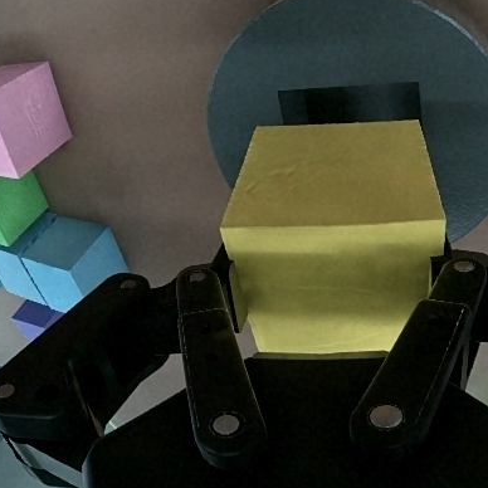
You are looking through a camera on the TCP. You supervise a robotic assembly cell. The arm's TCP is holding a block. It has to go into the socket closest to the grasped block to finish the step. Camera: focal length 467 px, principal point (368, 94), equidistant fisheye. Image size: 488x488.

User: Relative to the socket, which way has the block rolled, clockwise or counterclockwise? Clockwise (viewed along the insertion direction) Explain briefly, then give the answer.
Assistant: Across its leading end, its midline runs from (266, 189) to (418, 183)
Matched to the socket, that would run from (267, 194) to (418, 178)
So it's rolled about 5° clockwise
So: Clockwise
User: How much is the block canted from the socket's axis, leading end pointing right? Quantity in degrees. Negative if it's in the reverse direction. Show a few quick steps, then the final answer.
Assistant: Leading end at (341, 187)
50 mm back along its center line: (338, 277)
If it were straight, that would be at (313, 275)
The difference has a component of 24.6 px right
At about 3.13 px/mm, that's 24.6 / 3.13 = 7.9 mm
Its rear end leans asin(7.9 / 50) = 9° that way, so its leading end points left
So: -9
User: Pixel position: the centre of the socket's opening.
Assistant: (354, 148)
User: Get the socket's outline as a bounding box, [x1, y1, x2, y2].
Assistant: [276, 81, 427, 202]
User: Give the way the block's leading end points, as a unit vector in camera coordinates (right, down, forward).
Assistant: [-0.03, -0.42, 0.91]
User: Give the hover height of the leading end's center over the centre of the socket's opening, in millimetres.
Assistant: 32.2 mm
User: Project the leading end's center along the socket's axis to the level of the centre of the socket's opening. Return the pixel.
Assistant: (354, 147)
